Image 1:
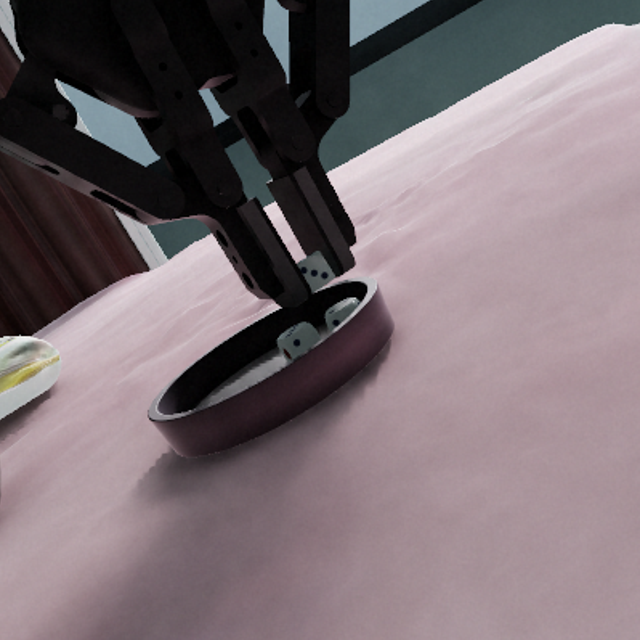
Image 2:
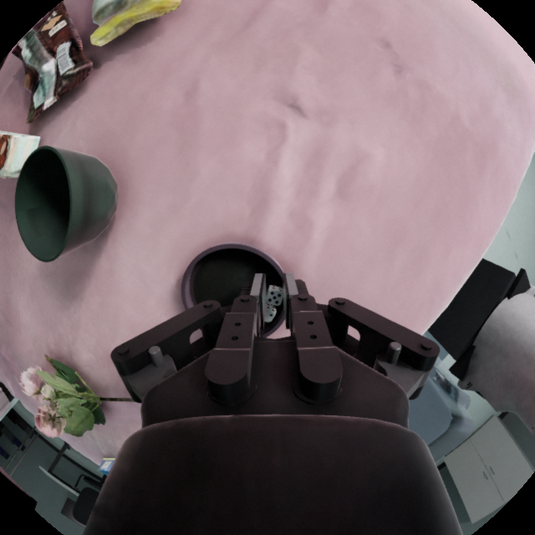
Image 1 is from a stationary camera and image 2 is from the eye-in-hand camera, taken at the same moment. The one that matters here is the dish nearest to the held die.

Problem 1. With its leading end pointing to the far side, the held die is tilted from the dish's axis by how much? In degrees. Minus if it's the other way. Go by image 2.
+7
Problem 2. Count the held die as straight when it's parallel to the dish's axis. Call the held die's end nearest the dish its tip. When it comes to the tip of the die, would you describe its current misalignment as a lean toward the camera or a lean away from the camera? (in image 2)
Away
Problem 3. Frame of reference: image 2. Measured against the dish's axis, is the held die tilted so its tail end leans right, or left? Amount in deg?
2 degrees left
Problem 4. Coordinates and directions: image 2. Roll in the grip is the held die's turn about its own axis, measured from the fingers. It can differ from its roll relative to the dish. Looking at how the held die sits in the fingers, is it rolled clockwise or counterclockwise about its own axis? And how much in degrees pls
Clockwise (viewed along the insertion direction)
20 degrees clockwise
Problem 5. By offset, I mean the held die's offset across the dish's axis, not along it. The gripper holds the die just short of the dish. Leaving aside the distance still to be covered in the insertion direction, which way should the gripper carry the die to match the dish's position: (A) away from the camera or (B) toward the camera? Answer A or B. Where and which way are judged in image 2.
A
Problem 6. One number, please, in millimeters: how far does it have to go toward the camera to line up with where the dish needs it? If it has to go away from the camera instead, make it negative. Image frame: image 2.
-12.1 mm
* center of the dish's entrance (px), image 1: [261, 344]
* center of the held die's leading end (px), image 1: [322, 285]
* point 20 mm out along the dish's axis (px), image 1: [228, 290]
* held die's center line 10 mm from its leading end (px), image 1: [306, 260]
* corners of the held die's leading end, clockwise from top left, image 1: [308, 293], [335, 276], [336, 278], [309, 295]
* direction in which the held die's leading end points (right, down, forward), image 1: [0.54, 0.83, 0.13]
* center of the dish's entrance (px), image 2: [234, 299]
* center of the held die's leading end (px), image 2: [274, 292]
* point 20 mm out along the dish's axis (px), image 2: [229, 312]
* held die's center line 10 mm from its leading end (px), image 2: [274, 297]
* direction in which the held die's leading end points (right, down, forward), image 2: [0.03, -0.19, 0.98]
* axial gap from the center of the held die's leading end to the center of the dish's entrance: 3.6 mm
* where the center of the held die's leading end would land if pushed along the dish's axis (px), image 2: [274, 290]
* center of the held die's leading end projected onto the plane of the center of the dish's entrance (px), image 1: [327, 295]
